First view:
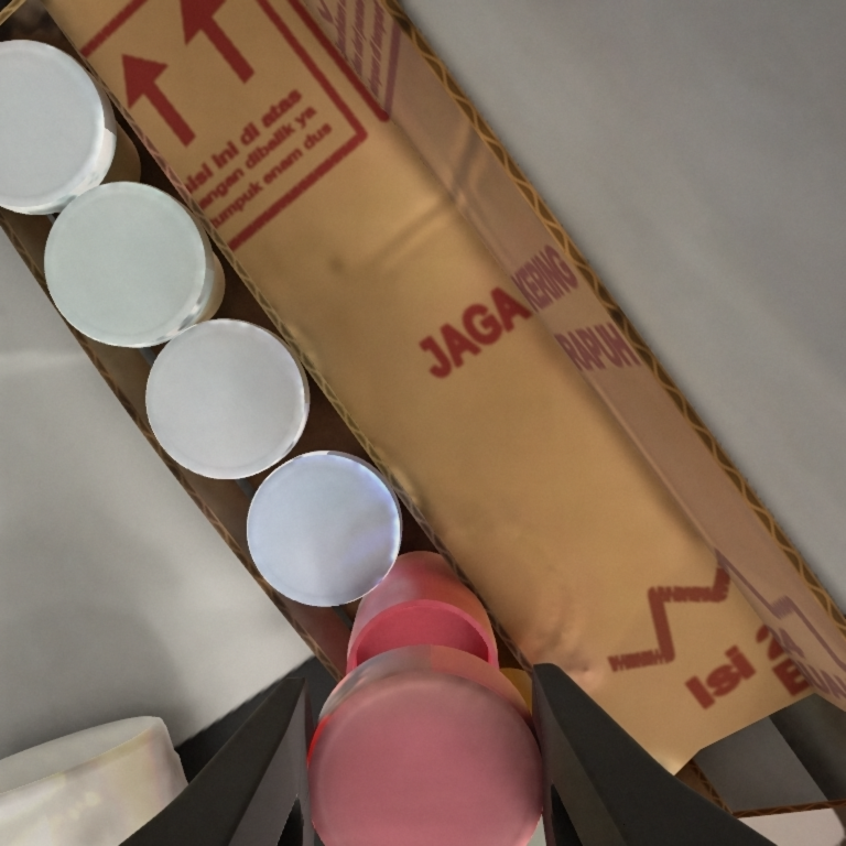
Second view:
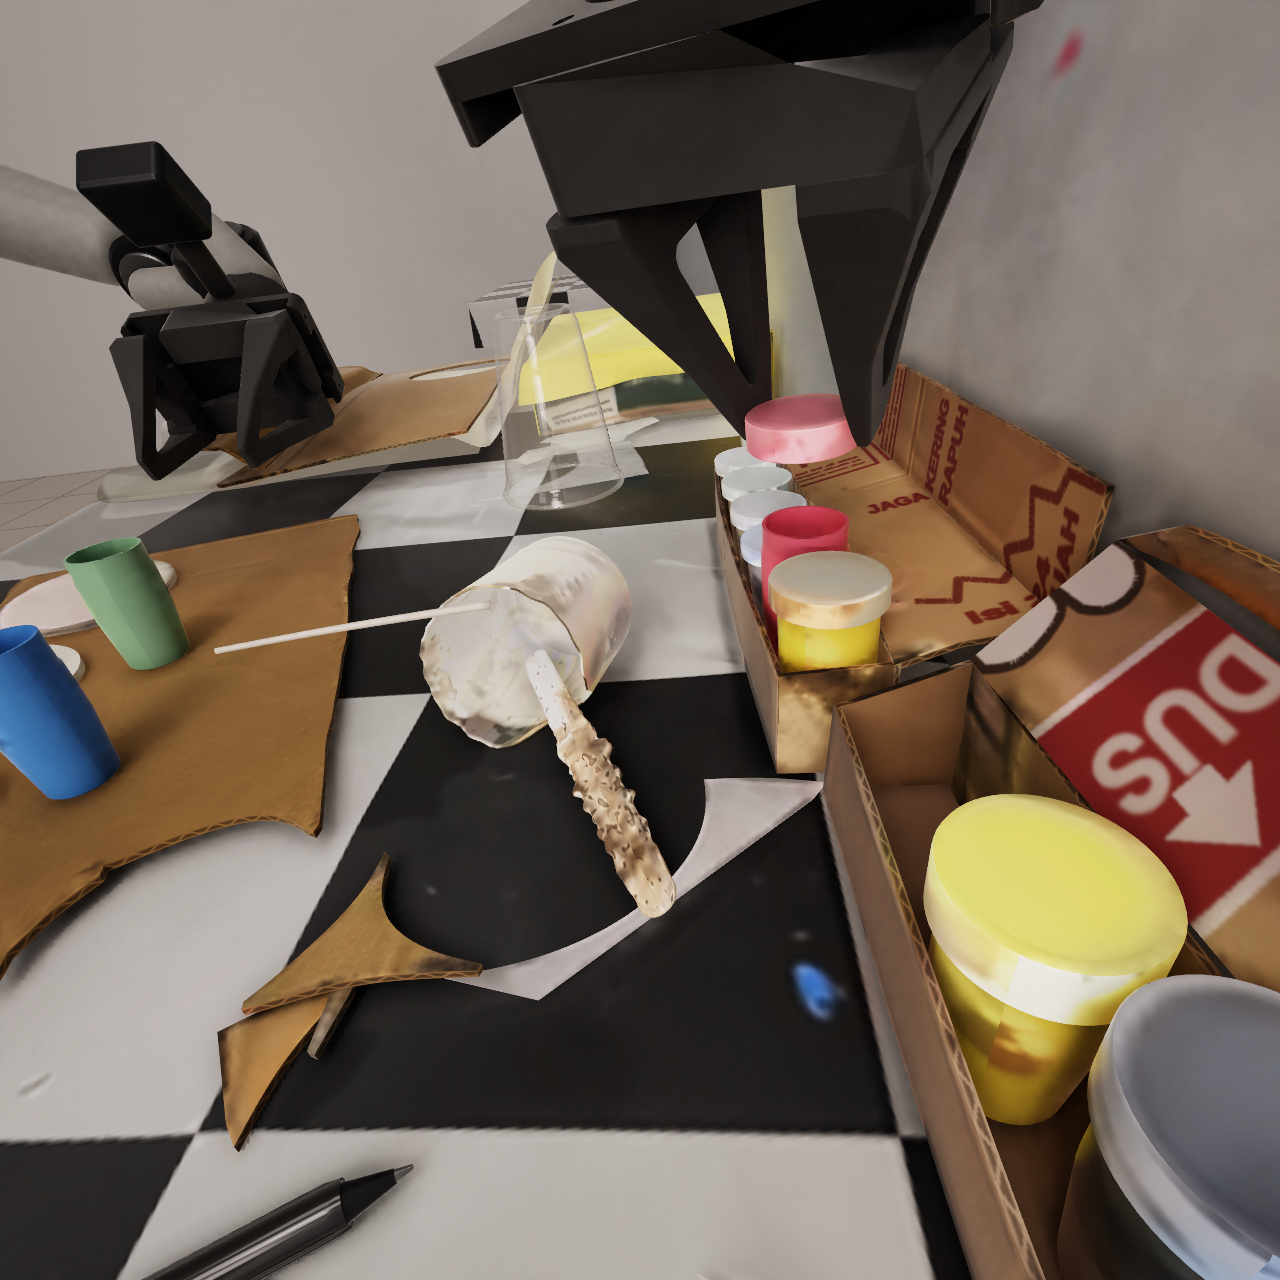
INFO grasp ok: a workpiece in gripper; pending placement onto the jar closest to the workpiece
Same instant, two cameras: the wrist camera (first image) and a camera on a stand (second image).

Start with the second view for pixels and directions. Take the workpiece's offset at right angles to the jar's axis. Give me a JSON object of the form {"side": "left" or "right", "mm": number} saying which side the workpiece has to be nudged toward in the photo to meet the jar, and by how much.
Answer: {"side": "right", "mm": 0.9}
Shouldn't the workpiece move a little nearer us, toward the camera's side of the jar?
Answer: No
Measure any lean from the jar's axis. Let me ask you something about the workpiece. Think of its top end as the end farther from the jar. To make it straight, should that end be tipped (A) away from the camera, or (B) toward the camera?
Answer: A
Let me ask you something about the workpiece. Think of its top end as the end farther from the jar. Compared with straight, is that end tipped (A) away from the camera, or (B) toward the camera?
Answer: B
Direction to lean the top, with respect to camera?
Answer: Away from the camera.
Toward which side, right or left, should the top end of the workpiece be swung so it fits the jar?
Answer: right
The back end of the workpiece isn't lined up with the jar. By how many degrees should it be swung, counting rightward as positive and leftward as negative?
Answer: +2°
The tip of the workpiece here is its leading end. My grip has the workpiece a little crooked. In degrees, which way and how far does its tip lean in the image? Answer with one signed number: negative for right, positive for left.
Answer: -2°
